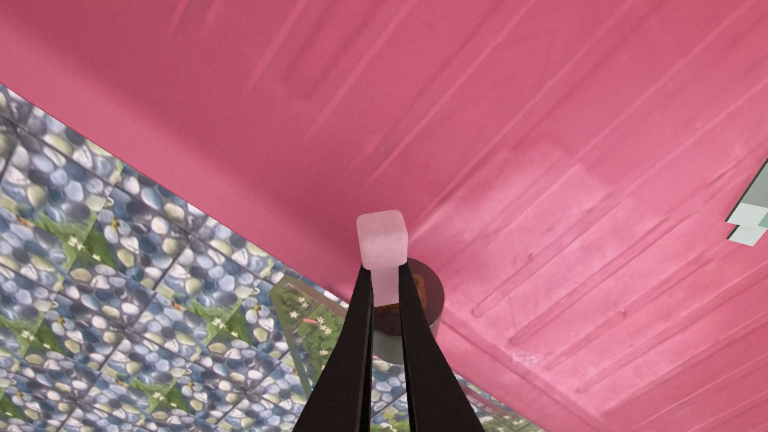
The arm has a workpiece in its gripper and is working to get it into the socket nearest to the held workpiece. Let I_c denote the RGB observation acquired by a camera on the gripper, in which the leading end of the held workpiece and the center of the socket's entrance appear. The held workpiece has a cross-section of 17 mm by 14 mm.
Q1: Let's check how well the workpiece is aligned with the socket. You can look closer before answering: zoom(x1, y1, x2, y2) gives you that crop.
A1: zoom(330, 180, 480, 330)
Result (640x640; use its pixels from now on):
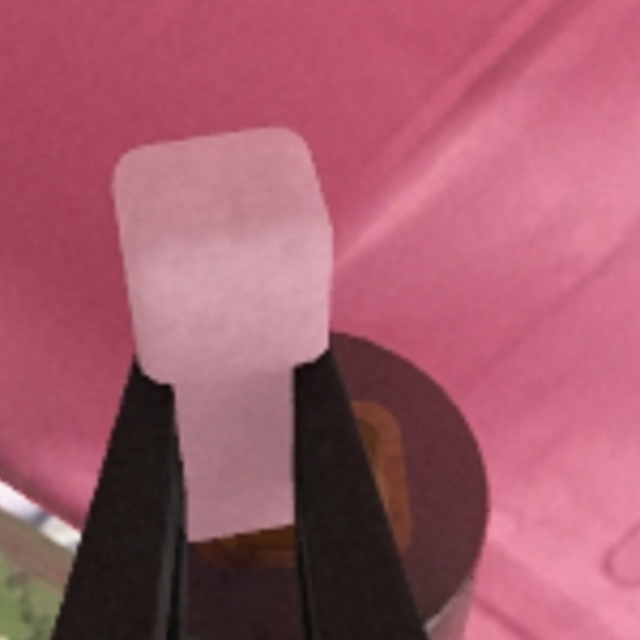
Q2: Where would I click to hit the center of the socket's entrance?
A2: (298,481)
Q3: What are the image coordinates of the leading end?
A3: (236,482)
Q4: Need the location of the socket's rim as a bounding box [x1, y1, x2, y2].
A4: [212, 415, 392, 552]
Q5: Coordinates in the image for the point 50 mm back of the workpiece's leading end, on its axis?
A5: (218,183)
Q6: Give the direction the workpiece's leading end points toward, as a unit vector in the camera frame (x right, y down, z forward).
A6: [0.03, 0.67, 0.74]
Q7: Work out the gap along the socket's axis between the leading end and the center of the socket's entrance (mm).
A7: 1.3 mm
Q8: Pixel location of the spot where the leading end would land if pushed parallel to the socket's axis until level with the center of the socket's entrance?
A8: (237,488)
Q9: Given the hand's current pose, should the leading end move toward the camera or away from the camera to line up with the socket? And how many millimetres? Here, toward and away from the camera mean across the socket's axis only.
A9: Away, 0.6 mm
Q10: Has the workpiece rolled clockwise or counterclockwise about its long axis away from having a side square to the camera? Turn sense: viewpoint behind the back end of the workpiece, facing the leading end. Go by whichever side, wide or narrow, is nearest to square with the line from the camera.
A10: Counterclockwise
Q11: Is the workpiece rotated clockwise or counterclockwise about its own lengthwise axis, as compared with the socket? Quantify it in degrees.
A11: Counterclockwise, 9 degrees
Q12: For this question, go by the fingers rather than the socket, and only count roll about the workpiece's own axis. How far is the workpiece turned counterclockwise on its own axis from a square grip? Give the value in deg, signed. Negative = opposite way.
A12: 9
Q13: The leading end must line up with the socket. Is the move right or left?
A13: Right
